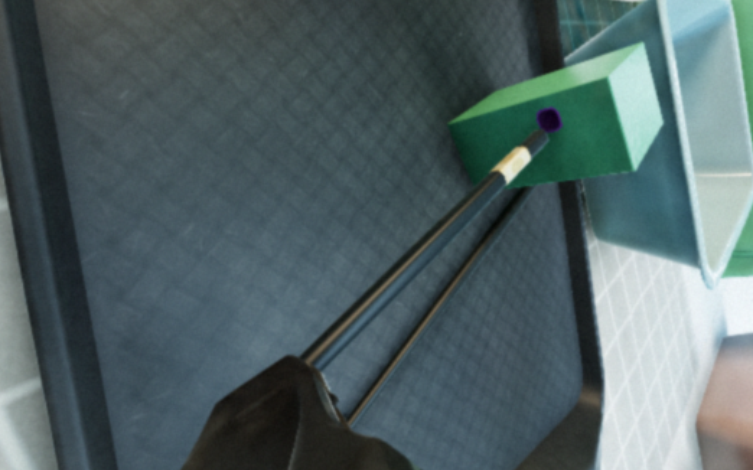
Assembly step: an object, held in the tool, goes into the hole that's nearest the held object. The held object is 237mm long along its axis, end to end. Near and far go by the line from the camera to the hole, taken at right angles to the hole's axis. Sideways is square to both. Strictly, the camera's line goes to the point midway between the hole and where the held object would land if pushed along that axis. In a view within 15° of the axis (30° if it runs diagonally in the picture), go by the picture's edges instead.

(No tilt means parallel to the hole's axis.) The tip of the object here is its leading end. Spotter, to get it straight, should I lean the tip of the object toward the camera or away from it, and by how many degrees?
Away from the camera, 5°
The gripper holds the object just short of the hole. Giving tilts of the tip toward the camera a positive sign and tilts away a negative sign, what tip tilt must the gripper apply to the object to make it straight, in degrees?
-5°
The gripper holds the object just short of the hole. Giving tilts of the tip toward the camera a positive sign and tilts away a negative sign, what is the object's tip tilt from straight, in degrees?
+5°
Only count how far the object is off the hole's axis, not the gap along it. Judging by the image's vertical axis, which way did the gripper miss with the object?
Down
